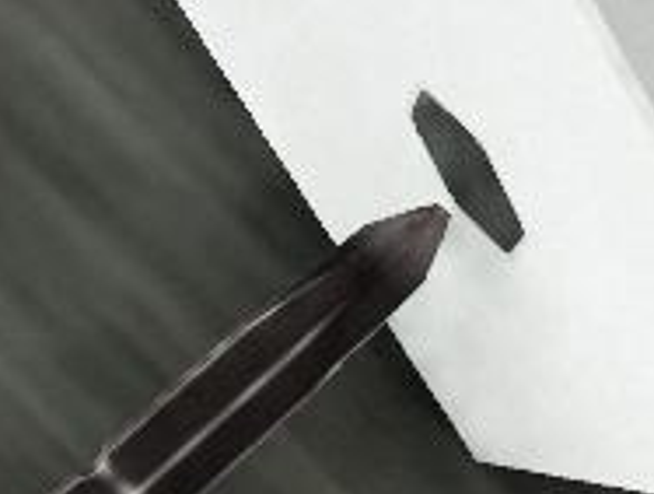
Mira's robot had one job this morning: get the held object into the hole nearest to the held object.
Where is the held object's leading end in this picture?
(444, 208)
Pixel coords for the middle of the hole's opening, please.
(467, 173)
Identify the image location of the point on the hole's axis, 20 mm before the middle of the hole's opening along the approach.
(185, 342)
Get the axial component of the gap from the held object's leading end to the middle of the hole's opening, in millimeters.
2
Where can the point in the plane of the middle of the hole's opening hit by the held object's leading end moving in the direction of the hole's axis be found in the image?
(472, 192)
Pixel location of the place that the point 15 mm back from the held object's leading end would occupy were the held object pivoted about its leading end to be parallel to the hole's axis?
(236, 334)
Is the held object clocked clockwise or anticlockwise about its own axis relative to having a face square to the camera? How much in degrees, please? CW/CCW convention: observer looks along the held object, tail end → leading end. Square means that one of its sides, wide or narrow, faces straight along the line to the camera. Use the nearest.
21 degrees clockwise
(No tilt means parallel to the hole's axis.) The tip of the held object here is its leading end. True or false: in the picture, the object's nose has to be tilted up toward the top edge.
False
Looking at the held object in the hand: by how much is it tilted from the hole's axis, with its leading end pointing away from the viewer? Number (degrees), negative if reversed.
-8
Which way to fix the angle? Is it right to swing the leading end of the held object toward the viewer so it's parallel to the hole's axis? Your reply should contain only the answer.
No
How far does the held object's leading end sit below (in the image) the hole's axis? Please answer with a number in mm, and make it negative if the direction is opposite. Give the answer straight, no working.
1
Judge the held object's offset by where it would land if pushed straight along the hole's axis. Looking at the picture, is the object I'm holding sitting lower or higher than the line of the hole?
lower
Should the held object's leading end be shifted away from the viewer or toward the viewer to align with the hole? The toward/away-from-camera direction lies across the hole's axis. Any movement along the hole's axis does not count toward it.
Toward
